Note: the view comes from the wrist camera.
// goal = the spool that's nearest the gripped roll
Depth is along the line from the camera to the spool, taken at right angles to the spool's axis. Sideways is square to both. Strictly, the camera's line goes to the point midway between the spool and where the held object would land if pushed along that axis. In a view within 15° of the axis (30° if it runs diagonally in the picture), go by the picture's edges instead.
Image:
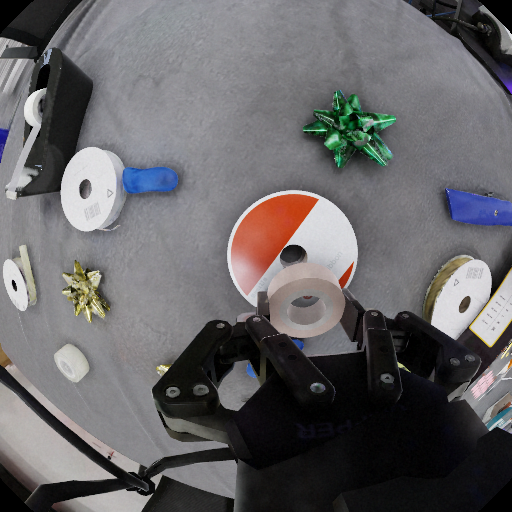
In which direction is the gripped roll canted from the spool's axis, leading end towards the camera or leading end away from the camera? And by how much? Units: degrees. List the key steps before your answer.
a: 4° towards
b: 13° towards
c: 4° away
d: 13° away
Leading end at (303, 293)
10 mm back along its center line: (305, 302)
If it were straight, that would be at (305, 299)
The difference has a component of 3.0 px away from the camera
At about 1.29 px/mm, that's 3.0 / 1.29 = 2.3 mm
Its back end leans asin(2.3 / 10) = 13° that way, so its leading end points towards the camera
Final answer: b

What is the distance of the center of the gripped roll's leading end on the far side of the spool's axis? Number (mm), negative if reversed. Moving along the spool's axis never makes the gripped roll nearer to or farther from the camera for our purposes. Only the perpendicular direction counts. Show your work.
Leading end at (303, 293), spool at (293, 258)
Gap along the axis ≈ 9.4 mm
Pushed straight on, it lands at (302, 289)
Its miss has a component of 32.1 px away from the camera
Scale that way ≈ 1.26 px/mm
Offset = 32.1 / 1.26 = 25.5 mm
Final answer: +25.5

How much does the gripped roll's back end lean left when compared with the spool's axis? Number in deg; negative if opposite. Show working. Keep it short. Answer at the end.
Leading end at (303, 293)
10 mm back along its center line: (305, 302)
If it were straight, that would be at (305, 299)
The difference has a component of 1.3 px left
At about 1.44 px/mm, that's 1.3 / 1.44 = 0.9 mm
Its back end leans asin(0.9 / 10) = 5° that way, so its leading end points right
Final answer: +5
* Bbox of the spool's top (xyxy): [227, 190, 357, 317]
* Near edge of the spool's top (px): (271, 193)
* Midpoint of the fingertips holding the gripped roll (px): (302, 300)
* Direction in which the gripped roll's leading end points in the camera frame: [0.07, -0.47, 0.88]
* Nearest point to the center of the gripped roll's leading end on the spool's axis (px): (294, 261)
